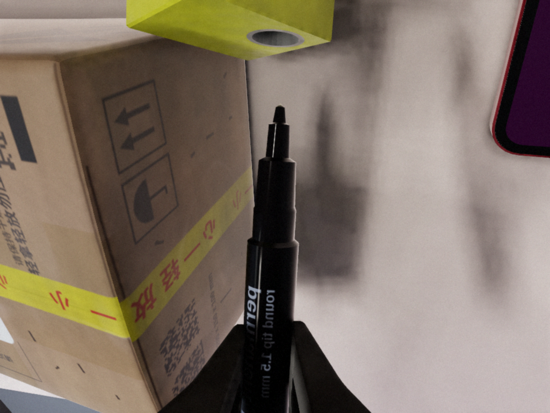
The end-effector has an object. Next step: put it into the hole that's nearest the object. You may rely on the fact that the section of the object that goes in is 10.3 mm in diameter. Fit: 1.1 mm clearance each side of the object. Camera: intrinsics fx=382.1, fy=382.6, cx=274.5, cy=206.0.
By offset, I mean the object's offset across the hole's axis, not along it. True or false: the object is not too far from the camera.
True
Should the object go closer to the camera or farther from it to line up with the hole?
Farther
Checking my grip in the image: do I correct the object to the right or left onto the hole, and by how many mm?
Left, 2.4 mm
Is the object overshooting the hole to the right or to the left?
right
